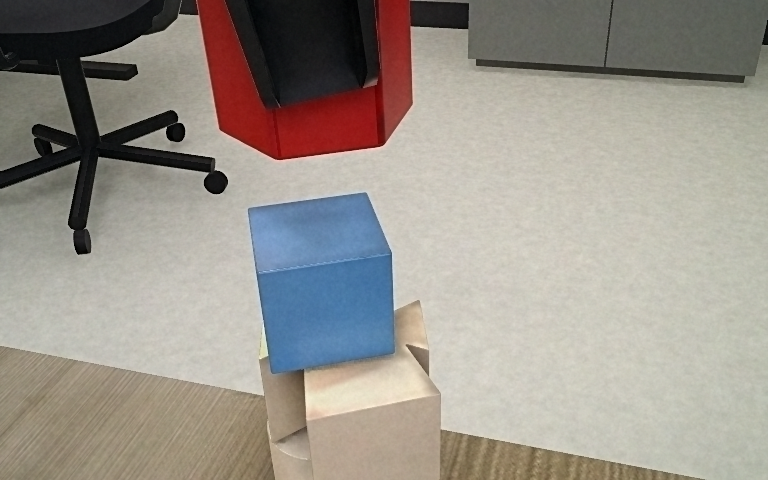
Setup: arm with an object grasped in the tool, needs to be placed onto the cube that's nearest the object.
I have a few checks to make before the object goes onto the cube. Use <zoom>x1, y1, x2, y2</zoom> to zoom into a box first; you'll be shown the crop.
<zoom>170, 0, 470, 300</zoom>
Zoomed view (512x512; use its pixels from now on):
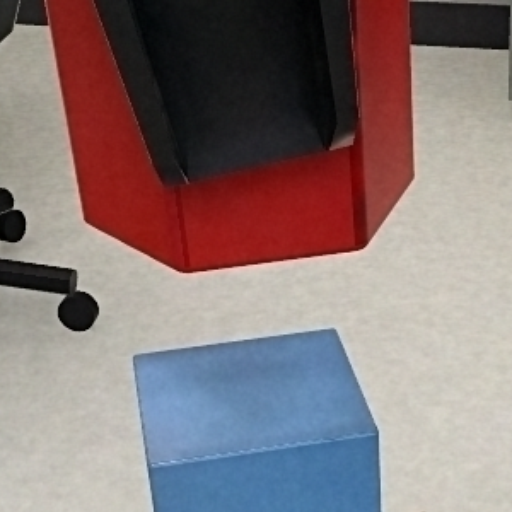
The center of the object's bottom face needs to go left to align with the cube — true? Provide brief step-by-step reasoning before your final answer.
Leading end at (253, 202), cube at (249, 390)
Gap along the axis ≈ 24.5 mm
Pushed straight on, it lands at (266, 360)
Its miss has a component of 20.5 px right
Scale that way ≈ 7.1 px/mm
Offset = 20.5 / 7.1 = 2.9 mm
So: yes
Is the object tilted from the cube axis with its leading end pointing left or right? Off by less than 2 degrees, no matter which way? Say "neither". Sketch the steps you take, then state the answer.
Leading end at (253, 202)
10 mm back along its center line: (245, 130)
If it were straight, that would be at (246, 130)
The difference has a component of 1.1 px left
At about 7.72 px/mm, that's 1.1 / 7.72 = 0.1 mm
Its tail end leans asin(0.1 / 10) = 1° that way, so its leading end points right
So: neither
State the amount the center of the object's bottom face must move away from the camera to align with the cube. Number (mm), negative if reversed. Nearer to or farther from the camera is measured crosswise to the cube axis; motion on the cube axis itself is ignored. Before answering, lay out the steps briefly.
Leading end at (253, 202), cube at (249, 390)
Gap along the axis ≈ 24.5 mm
Pushed straight on, it lands at (266, 360)
Its miss has a component of 27.8 px farther from the camera
Scale that way ≈ 3.58 px/mm
Offset = 27.8 / 3.58 = 7.8 mm
So: -7.8
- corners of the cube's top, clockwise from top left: (130, 353), (336, 325), (381, 431), (145, 466)
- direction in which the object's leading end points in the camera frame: [0.05, 0.85, 0.53]
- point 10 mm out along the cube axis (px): (242, 326)
